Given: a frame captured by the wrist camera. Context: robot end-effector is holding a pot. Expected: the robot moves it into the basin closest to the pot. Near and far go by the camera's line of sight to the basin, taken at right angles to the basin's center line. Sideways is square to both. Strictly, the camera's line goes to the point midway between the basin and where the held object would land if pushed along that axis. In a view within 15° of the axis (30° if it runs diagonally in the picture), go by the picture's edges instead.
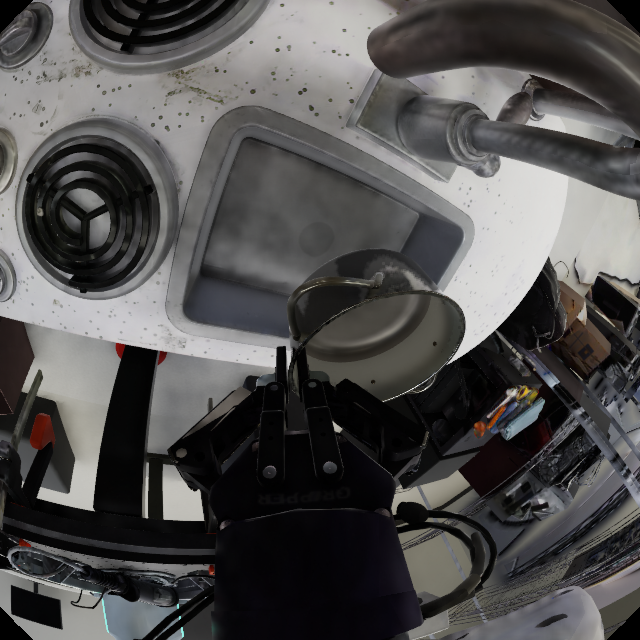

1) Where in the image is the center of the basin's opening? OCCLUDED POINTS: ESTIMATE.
(338, 268)

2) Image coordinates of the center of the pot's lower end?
(358, 303)

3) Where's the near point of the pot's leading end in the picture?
(327, 262)

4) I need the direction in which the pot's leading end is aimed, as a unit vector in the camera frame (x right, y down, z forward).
[-0.19, -0.71, 0.68]

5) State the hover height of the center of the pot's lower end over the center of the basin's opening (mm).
20.8

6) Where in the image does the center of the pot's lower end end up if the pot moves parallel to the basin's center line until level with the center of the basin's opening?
(349, 290)

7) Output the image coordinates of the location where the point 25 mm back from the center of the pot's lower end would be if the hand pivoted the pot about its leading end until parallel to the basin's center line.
(370, 321)

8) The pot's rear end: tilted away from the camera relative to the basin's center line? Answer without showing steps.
Yes

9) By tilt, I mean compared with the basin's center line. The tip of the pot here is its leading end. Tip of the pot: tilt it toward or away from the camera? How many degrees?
Away, 4°

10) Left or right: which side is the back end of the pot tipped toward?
Left

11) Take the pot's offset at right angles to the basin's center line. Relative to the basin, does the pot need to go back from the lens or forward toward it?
Forward toward the lens, 26.2 mm.

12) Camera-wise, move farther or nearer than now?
Nearer
